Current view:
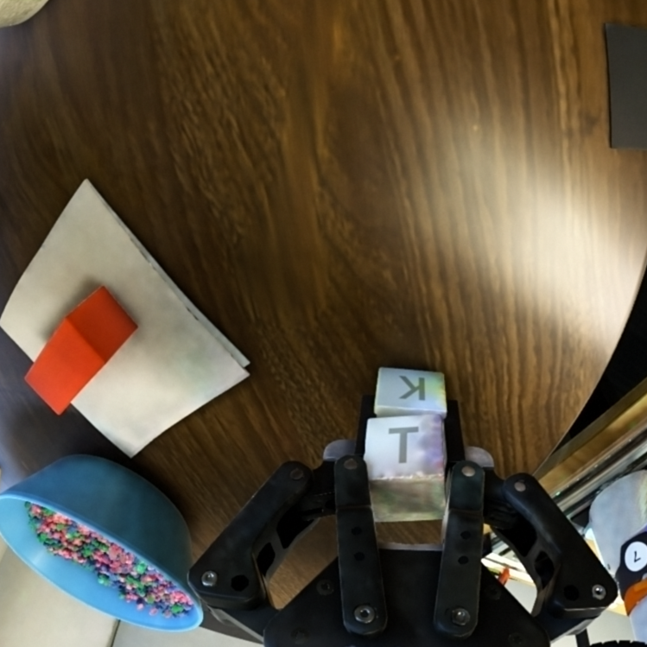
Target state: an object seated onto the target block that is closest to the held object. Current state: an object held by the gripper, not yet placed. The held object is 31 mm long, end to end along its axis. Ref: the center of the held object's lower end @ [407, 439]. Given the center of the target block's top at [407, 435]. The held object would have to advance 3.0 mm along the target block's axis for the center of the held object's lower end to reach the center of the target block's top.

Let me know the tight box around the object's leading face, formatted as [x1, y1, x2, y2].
[367, 412, 444, 463]
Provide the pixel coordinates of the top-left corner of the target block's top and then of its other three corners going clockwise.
[374, 406], [447, 411], [438, 461], [372, 456]
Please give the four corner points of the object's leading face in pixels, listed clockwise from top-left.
[367, 416], [441, 412], [444, 460], [378, 463]
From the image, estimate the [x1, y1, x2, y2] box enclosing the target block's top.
[372, 406, 447, 461]
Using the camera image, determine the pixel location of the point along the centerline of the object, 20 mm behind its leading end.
[406, 478]
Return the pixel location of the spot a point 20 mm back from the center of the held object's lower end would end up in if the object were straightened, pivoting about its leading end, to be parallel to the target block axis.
[406, 476]
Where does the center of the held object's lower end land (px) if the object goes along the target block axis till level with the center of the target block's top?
[408, 435]
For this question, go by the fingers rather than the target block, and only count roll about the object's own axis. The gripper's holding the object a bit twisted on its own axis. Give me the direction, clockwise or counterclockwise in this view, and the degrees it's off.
Counterclockwise, 10°
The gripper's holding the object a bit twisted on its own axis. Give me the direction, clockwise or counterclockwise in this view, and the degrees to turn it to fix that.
Clockwise, 10°
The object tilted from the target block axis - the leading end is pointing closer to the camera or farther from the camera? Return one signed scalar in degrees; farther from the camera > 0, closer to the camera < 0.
-4
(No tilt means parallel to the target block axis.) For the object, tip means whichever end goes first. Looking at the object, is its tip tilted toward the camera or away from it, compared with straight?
toward
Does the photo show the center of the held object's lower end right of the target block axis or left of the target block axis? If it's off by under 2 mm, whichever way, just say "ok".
ok
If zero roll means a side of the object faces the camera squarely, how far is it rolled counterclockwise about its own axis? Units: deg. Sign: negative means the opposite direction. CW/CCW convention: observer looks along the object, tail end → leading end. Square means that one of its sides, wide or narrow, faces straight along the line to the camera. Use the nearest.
7
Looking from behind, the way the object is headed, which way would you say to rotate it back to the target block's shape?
Clockwise.
